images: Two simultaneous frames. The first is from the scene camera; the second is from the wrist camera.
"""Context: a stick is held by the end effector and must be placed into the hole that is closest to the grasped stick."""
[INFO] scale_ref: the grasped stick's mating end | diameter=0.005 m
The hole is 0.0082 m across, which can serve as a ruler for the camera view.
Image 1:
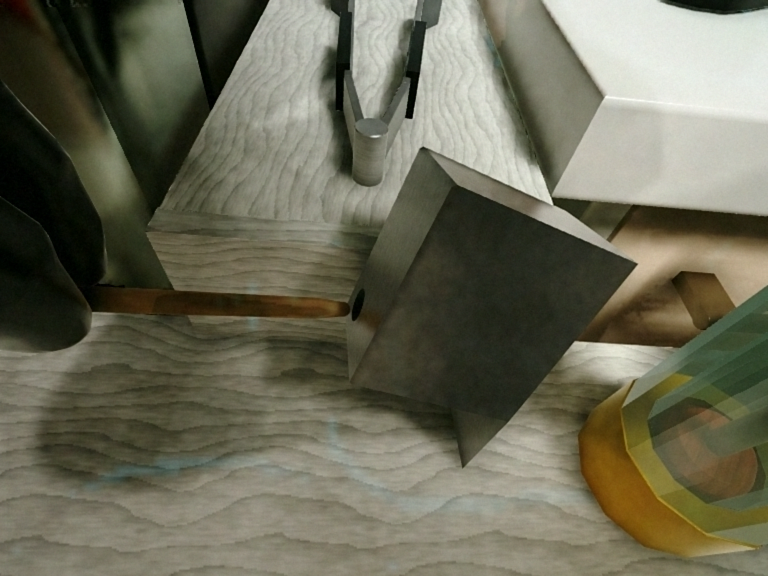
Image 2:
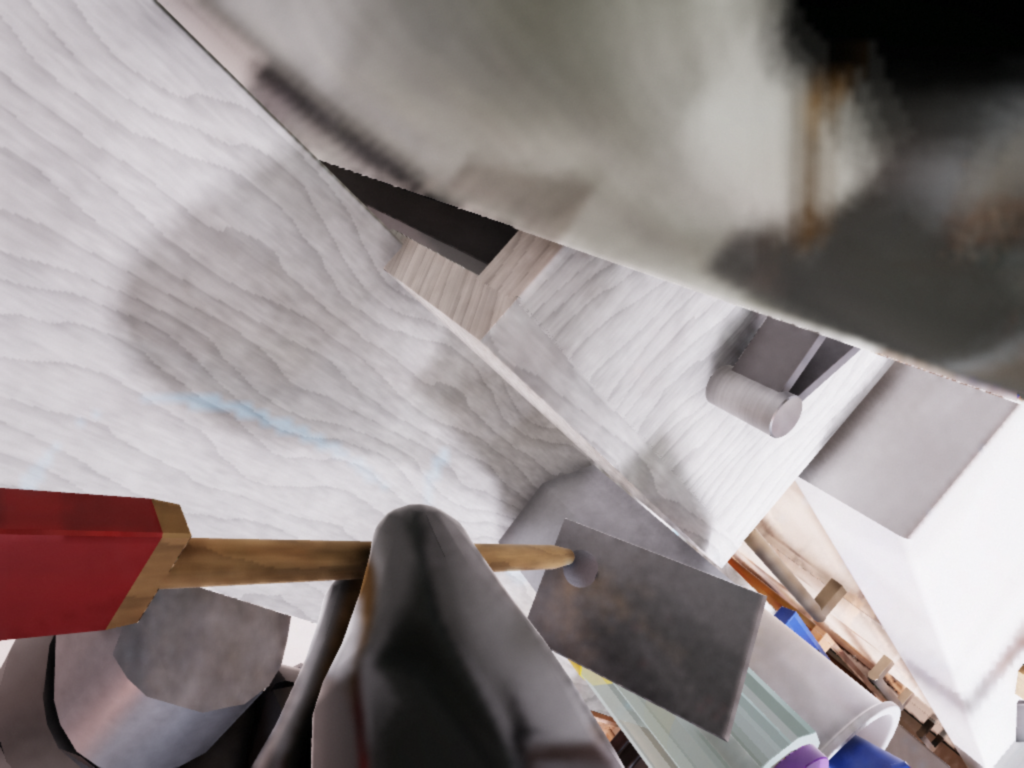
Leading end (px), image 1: (350,309)
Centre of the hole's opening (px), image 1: (358,304)
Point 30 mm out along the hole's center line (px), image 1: (228,265)
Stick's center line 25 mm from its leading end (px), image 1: (240,305)
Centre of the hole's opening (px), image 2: (580,568)
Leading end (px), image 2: (570,556)
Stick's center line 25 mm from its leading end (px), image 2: (509,557)
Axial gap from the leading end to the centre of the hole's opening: 0.8 mm
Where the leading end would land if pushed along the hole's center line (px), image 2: (571,557)
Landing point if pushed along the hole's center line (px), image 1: (353,310)

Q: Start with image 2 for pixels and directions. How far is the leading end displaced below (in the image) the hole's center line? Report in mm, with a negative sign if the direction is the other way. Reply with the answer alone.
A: -1.4

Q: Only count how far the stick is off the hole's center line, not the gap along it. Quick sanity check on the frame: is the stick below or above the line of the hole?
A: Above

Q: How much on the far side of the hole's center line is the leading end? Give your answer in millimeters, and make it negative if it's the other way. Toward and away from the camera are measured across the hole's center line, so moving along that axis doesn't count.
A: 2.9

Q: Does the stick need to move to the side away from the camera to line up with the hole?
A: No

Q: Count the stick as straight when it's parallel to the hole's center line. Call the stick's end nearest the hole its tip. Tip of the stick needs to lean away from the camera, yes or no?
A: Yes

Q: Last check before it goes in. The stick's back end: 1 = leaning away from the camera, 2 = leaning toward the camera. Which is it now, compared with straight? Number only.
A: 1

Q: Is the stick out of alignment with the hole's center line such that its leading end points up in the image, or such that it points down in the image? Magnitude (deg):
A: 12° up

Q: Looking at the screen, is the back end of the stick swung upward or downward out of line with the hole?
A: downward
